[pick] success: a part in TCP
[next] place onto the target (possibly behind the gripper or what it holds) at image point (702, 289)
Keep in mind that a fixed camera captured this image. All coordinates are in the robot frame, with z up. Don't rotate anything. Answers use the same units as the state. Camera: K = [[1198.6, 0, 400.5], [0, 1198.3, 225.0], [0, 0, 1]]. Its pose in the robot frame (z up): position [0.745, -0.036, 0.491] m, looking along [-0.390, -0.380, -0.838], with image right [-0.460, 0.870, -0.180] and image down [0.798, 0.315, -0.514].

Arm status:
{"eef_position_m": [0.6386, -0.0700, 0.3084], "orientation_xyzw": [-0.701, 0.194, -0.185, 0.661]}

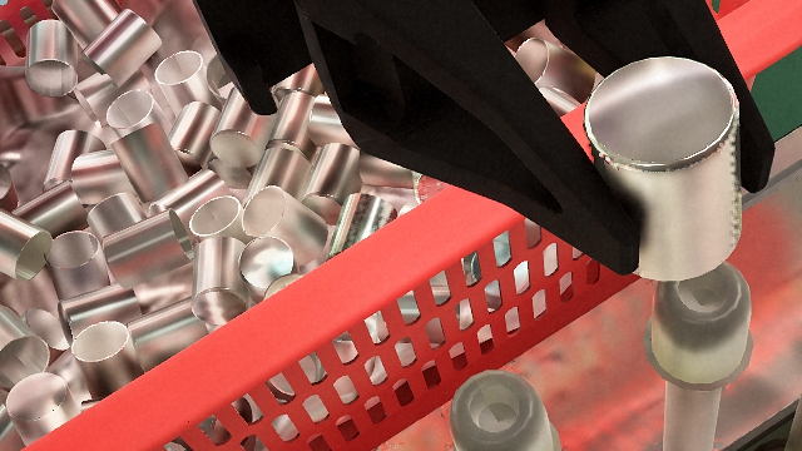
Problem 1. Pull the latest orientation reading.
[-0.701, 0.194, -0.185, 0.661]
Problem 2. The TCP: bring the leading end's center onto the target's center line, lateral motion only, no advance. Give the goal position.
[0.6314, -0.0654, 0.3084]
